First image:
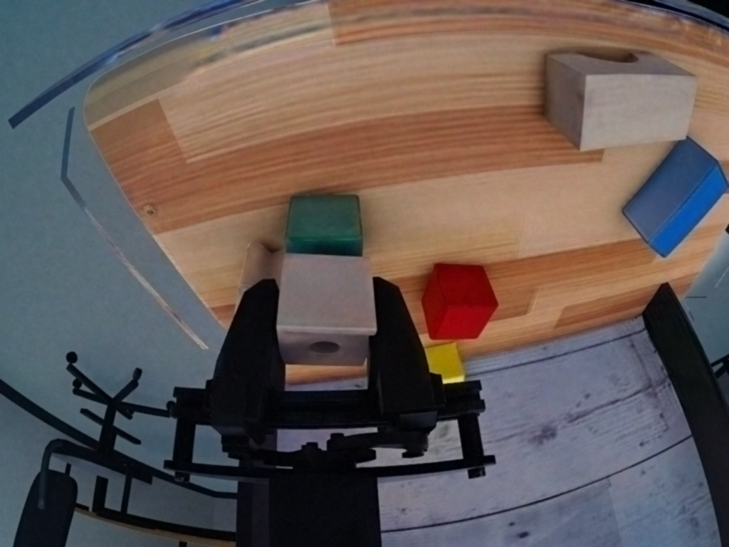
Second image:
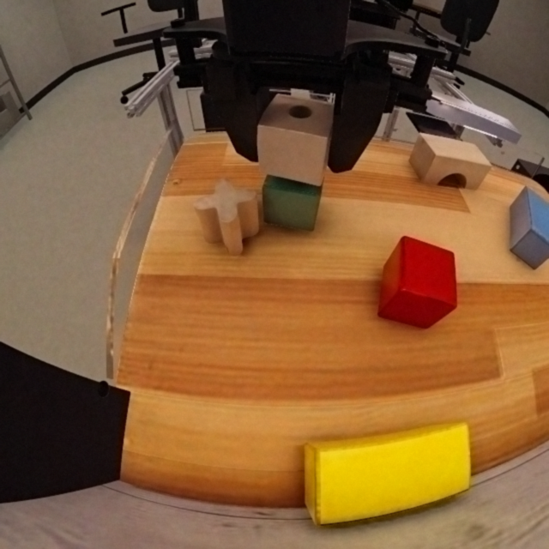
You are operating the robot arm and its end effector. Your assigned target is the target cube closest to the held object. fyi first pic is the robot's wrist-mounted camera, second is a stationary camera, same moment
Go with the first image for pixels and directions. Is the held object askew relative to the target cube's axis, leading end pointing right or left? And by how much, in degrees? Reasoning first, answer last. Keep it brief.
Leading end at (325, 278)
20 mm back along its center line: (324, 326)
If it were straight, that would be at (325, 322)
The difference has a component of 0.5 px left
At about 2.95 px/mm, that's 0.5 / 2.95 = 0.2 mm
Its rear end leans asin(0.2 / 20) = 1° that way, so its leading end points right
Final answer: 1° right
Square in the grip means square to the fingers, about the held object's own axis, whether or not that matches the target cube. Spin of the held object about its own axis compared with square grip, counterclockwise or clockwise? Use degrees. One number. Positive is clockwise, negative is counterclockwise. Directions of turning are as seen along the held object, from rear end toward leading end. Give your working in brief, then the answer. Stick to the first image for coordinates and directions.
Across its leading end, its midline runs from (284, 277) to (365, 280)
Square in the fingers, that would run from (285, 280) to (365, 277)
So it's rolled about 7° clockwise
Final answer: 7
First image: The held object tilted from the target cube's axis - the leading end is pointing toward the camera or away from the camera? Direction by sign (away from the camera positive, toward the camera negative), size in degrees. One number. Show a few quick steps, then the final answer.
Leading end at (325, 278)
20 mm back along its center line: (324, 326)
If it were straight, that would be at (325, 322)
The difference has a component of 3.7 px away from the camera
At about 1.69 px/mm, that's 3.7 / 1.69 = 2.2 mm
Its rear end leans asin(2.2 / 20) = 6° that way, so its leading end points toward the camera
Final answer: -6
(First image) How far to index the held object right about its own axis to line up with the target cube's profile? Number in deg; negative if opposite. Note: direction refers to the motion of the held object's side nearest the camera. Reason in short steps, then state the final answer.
Across its leading end, its midline runs from (284, 277) to (365, 280)
Matched to the target cube, that would run from (284, 279) to (365, 278)
So it's rolled about 6° right
Final answer: -6
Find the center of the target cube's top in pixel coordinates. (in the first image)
(324, 266)
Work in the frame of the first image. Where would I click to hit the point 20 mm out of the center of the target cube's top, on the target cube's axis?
(324, 307)
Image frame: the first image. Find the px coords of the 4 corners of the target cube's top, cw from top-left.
(283, 239), (363, 237), (360, 290), (292, 292)
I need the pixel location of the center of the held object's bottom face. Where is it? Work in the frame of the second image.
(297, 160)
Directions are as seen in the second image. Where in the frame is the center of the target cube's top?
(296, 172)
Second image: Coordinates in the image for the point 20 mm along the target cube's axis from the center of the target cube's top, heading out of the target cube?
(298, 140)
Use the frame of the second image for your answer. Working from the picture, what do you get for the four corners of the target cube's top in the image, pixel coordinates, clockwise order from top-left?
(274, 153), (326, 161), (320, 195), (261, 185)
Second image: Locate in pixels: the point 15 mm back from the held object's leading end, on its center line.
(298, 137)
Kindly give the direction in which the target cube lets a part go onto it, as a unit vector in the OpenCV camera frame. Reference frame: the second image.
[-0.01, 0.50, 0.87]
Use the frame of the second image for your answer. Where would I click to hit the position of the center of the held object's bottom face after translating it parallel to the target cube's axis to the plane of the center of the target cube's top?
(296, 171)
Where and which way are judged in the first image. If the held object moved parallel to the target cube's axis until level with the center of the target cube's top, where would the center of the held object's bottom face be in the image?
(325, 265)
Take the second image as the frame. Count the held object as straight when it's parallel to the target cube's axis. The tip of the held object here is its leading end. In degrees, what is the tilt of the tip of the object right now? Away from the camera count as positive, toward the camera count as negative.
+6°
